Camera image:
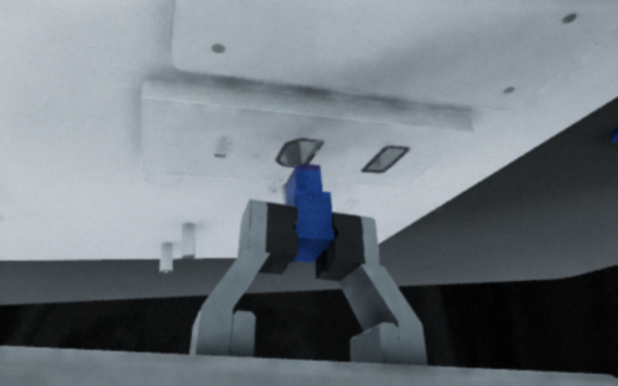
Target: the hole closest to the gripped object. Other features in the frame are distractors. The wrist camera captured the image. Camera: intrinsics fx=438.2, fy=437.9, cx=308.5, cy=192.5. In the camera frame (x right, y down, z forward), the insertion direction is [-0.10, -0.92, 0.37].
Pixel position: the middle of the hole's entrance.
(297, 153)
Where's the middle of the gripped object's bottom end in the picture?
(301, 176)
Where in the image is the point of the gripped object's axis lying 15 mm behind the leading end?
(304, 216)
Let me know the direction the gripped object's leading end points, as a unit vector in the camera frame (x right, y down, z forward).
[-0.08, -0.88, 0.46]
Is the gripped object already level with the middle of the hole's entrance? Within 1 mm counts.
No
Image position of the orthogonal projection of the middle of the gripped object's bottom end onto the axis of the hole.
(300, 185)
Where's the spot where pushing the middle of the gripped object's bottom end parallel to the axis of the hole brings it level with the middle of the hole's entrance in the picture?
(297, 144)
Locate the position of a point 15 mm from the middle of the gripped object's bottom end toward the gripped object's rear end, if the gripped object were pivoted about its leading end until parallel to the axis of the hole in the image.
(305, 217)
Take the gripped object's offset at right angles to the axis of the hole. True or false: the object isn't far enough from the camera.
True
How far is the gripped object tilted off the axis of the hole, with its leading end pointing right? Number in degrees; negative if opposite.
+1
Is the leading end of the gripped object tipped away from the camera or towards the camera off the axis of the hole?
Away
